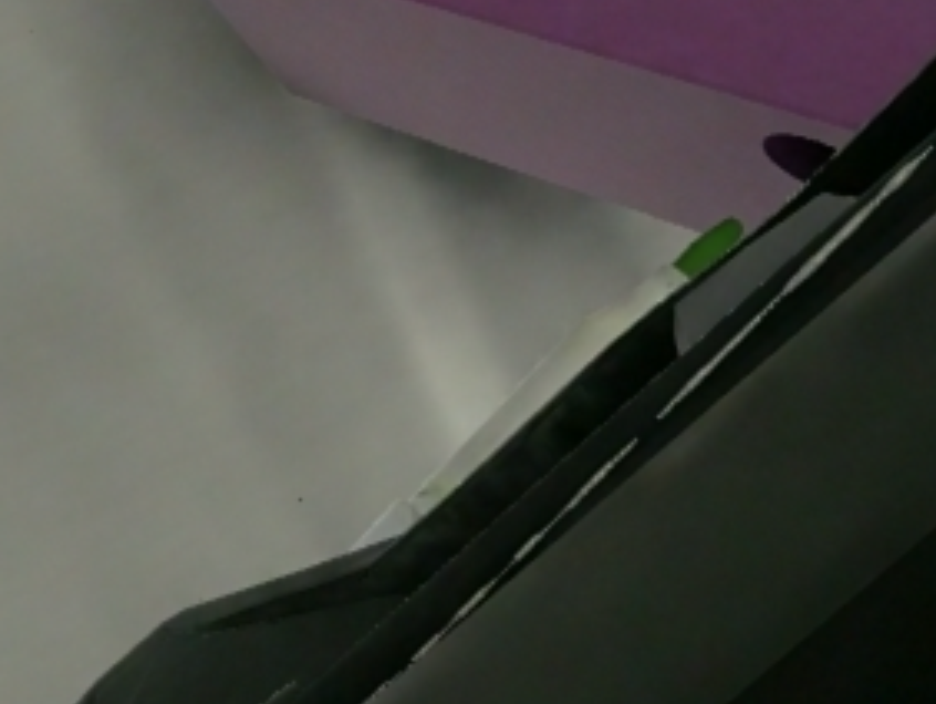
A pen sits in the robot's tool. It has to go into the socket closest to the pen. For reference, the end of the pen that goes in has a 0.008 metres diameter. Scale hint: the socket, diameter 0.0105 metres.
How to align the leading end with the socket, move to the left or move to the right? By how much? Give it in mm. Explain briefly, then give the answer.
Leading end at (738, 220), socket at (822, 167)
Gap along the axis ≈ 5.8 mm
Pushed straight in, it lands at (766, 161)
Its miss has a component of 53.2 px to the left
Scale that way ≈ 12.26 px/mm
Offset = 53.2 / 12.26 = 4.3 mm
Answer: 4.3 mm right
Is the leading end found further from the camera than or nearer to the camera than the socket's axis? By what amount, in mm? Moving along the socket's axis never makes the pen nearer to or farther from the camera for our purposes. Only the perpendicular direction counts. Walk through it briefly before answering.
Leading end at (738, 220), socket at (822, 167)
Gap along the axis ≈ 5.8 mm
Pushed straight in, it lands at (766, 161)
Its miss has a component of 17.5 px further from the camera
Scale that way ≈ 4.16 px/mm
Offset = 17.5 / 4.16 = 4.2 mm
Answer: 4.2 mm further
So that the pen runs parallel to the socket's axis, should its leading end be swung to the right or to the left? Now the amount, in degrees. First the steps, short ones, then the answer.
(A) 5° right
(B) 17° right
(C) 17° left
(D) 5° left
Leading end at (738, 220)
10 mm back along its center line: (660, 306)
If it were straight, that would be at (690, 326)
The difference has a component of 35.3 px to the left
At about 12.37 px/mm, that's 35.3 / 12.37 = 2.9 mm
Its rear end leans asin(2.9 / 10) = 17° that way, so its leading end points to the right
Answer: C
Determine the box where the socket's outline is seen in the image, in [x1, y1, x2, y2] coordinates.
[762, 133, 883, 200]
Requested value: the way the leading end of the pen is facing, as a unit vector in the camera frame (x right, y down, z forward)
[0.69, -0.69, 0.24]
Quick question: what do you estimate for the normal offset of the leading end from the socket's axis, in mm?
6.0
